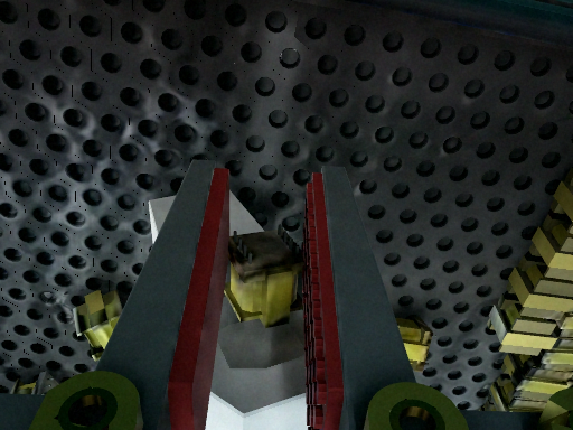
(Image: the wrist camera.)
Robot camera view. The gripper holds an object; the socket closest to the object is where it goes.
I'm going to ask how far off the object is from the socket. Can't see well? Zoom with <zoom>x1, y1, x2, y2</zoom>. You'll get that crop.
<zoom>160, 190, 360, 390</zoom>
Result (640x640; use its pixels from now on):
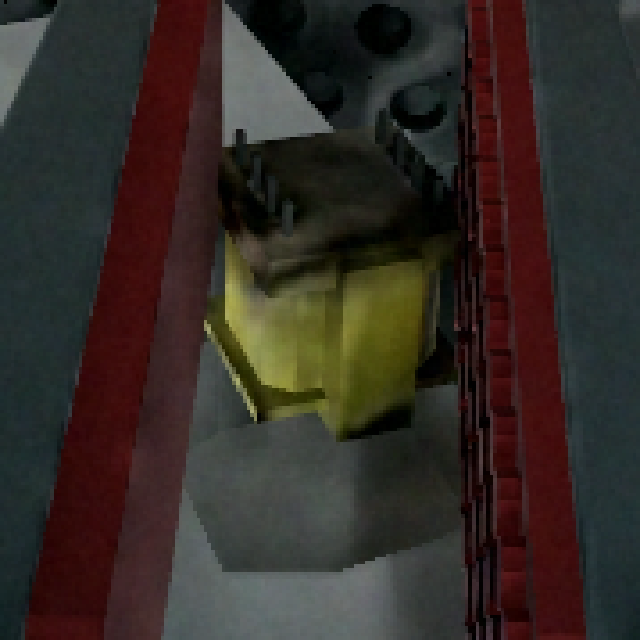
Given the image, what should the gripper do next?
Tilt the object's back end 8° to the near side, pivoting on its leading end. Move the object 5 mm to the near side. Then slide it straight in.
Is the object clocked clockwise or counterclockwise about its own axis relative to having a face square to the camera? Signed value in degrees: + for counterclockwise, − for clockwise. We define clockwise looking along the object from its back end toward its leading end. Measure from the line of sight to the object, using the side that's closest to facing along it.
22
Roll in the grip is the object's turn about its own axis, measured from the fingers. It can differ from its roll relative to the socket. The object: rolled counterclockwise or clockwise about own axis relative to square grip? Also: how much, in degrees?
Counterclockwise, 22°
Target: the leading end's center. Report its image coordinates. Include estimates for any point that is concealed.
(327, 360)
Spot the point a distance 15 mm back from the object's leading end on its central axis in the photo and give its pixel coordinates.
(336, 174)
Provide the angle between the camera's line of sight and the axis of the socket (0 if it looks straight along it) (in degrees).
44°
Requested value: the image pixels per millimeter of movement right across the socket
14.7
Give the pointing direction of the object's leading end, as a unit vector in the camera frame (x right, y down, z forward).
[-0.06, 0.89, 0.45]
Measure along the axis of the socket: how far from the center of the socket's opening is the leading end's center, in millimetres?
1 mm
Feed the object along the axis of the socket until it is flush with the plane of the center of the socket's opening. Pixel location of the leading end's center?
(327, 374)
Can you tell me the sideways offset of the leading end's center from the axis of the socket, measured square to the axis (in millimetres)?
5 mm
